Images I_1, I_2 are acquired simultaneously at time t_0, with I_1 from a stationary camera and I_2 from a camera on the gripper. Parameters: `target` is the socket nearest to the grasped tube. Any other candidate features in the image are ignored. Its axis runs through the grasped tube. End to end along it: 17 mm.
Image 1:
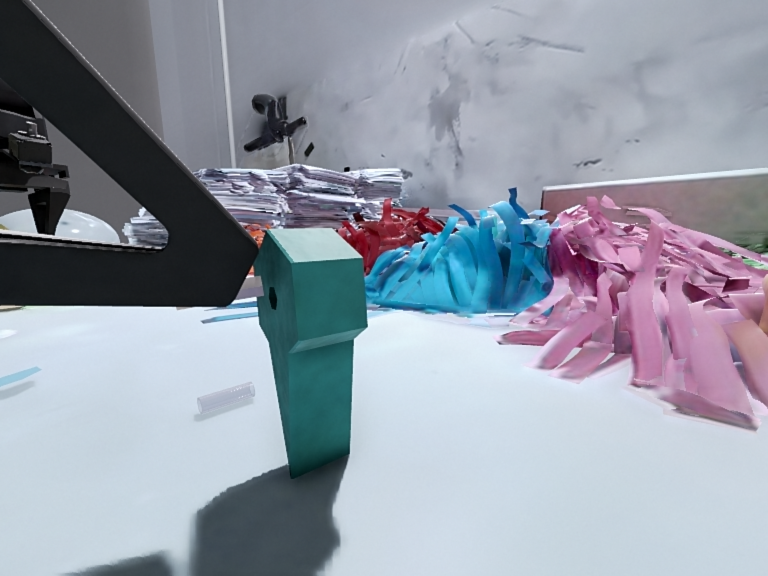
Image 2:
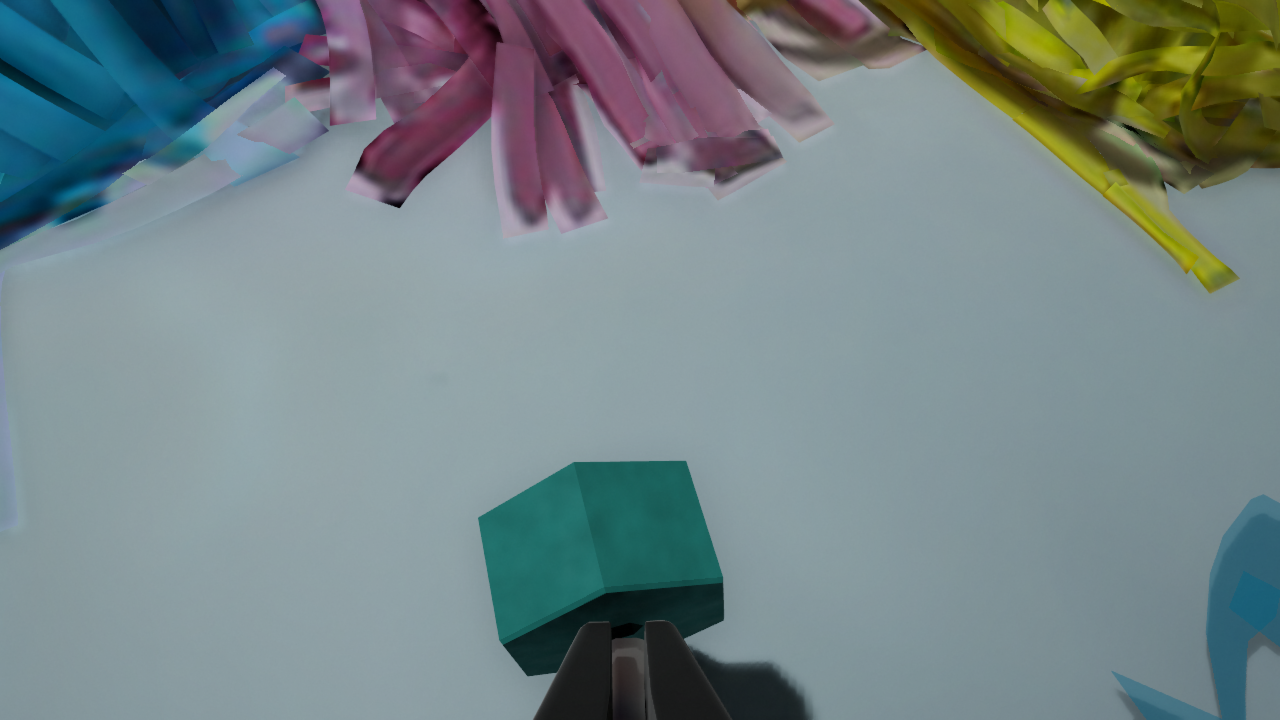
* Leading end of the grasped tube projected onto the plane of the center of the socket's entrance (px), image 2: [623, 622]
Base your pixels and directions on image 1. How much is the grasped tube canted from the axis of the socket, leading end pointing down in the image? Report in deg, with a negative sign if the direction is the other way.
-3
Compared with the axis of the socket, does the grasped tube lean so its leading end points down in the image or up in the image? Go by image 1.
Up
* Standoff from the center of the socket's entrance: 2 mm
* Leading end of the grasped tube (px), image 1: [262, 285]
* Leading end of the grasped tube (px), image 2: [628, 641]
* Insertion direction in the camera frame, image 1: [0.81, -0.11, 0.58]
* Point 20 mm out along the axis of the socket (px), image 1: [170, 311]
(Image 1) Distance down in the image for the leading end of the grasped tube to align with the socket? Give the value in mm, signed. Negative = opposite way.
3
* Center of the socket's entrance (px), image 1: [272, 298]
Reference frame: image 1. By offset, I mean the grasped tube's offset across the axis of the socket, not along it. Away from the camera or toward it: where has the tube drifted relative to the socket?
Toward it
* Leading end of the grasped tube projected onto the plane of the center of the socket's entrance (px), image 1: [272, 284]
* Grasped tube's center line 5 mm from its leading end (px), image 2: [628, 685]
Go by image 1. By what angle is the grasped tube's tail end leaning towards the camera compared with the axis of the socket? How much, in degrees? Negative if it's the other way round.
-14
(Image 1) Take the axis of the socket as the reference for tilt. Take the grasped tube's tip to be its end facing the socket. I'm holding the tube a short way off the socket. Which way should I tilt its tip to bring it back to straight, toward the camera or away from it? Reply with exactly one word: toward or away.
away
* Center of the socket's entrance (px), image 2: [620, 631]
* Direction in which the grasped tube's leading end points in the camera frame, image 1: [0.92, -0.17, 0.36]
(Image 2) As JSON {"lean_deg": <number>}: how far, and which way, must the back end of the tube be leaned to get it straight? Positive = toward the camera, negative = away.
{"lean_deg": 5}
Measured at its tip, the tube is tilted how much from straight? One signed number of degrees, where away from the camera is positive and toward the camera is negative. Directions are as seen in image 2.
-5°
